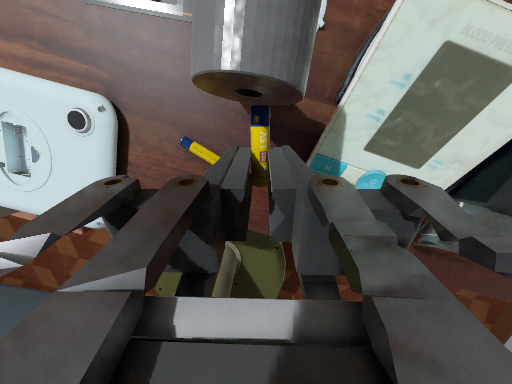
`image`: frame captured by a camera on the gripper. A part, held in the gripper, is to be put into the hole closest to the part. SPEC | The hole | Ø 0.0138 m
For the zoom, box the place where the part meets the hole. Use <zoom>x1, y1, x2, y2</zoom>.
<zoom>210, 70, 330, 190</zoom>
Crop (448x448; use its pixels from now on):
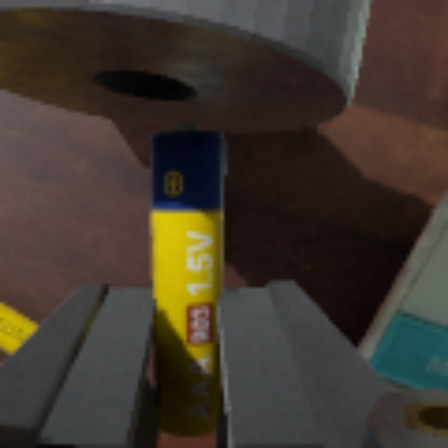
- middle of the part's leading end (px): (187, 122)
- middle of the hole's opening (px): (144, 86)
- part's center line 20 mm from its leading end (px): (187, 273)
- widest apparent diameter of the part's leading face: 70 px
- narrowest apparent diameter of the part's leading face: 6 px
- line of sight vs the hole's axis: 77°
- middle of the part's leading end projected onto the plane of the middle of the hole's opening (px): (190, 98)
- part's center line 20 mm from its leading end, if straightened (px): (169, 273)
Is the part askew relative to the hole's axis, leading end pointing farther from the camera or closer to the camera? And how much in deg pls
6° closer
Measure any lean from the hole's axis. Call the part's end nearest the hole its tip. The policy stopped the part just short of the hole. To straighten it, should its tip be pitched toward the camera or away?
Its tip should be pitched away from the camera.
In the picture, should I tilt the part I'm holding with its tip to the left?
No
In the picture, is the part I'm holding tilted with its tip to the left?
Yes
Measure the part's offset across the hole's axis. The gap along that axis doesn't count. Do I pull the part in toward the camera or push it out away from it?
Pull it in toward the camera, 3 mm.
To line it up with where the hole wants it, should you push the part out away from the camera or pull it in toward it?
Pull in
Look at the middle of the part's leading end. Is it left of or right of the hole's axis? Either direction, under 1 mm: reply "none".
right
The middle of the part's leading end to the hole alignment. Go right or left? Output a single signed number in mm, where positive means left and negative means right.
6
